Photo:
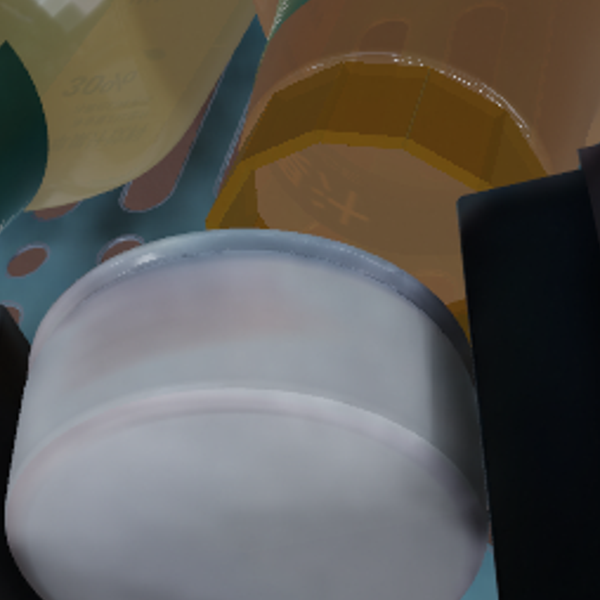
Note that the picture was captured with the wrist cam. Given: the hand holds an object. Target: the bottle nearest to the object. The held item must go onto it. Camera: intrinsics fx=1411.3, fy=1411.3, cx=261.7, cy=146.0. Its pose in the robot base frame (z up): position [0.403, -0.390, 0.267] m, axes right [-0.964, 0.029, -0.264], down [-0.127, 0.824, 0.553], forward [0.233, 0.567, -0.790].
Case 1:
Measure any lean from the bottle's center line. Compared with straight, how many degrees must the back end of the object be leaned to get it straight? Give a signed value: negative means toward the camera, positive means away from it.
-2.0°

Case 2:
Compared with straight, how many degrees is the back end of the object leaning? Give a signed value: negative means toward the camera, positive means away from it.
+2.0°

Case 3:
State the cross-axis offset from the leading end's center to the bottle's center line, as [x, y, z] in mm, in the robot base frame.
[-6.4, 0.7, 0.0]

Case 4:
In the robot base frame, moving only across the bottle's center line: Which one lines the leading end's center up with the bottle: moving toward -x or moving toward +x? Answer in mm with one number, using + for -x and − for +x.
6.4

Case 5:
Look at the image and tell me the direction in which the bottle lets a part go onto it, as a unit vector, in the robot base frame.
[0.00, 0.00, -1.00]

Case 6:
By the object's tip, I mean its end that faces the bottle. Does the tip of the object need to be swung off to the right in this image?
Yes.

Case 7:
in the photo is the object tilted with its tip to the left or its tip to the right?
left
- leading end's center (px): [252, 385]
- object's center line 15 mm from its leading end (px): [246, 531]
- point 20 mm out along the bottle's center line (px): [318, 416]
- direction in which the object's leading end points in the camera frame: [0.03, -0.65, 0.76]
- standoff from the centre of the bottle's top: 18.4 mm
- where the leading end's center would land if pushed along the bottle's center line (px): [302, 257]
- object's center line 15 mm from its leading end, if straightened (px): [201, 515]
